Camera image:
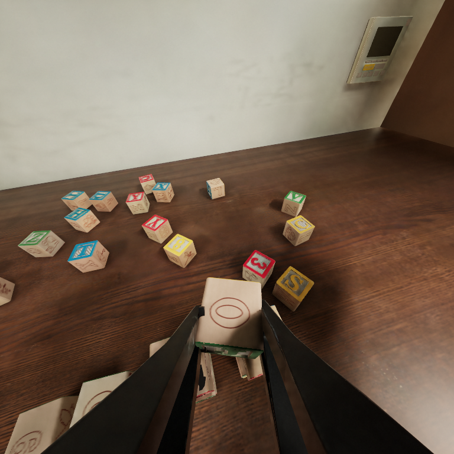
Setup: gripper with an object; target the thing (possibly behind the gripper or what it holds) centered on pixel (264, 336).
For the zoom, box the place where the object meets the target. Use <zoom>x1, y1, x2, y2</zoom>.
<zoom>150, 260, 340, 450</zoom>
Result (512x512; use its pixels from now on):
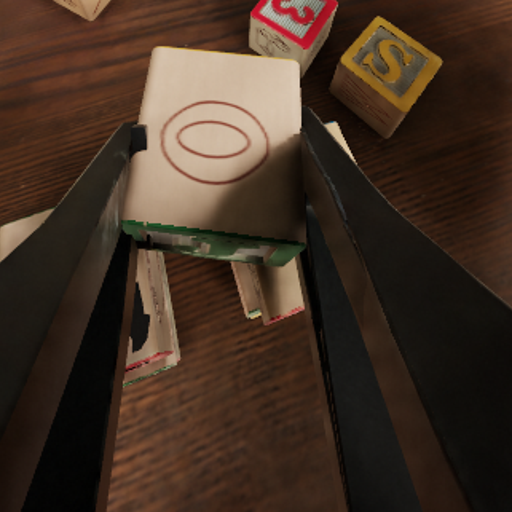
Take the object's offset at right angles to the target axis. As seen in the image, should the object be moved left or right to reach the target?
Right
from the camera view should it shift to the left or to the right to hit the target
to the right
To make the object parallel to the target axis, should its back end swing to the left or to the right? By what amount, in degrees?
3 degrees left
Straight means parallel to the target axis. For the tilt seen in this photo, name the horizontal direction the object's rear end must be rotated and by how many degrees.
Left, 3°
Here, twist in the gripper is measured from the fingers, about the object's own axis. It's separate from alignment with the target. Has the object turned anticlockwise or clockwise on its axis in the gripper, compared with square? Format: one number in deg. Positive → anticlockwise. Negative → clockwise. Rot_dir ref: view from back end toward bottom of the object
-8
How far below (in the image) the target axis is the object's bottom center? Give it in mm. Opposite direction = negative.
-5.8
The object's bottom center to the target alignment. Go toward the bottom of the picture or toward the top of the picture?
down
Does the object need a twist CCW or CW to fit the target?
It needs a 22° twist CCW.
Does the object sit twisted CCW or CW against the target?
It sits twisted 22° CW.
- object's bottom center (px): (215, 174)
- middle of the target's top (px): (308, 207)
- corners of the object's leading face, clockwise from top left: (162, 100), (281, 113), (283, 268), (137, 249)
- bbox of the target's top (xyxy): [224, 118, 407, 322]
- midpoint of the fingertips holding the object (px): (215, 144)
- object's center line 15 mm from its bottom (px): (217, 155)
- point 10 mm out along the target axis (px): (314, 196)
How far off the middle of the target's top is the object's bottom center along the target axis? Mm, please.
Hard to tell when looking along the axis: probably 0 to 9 mm. A look from the side would settle it.
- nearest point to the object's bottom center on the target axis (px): (310, 204)
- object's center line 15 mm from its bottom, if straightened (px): (213, 154)
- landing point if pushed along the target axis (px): (216, 178)
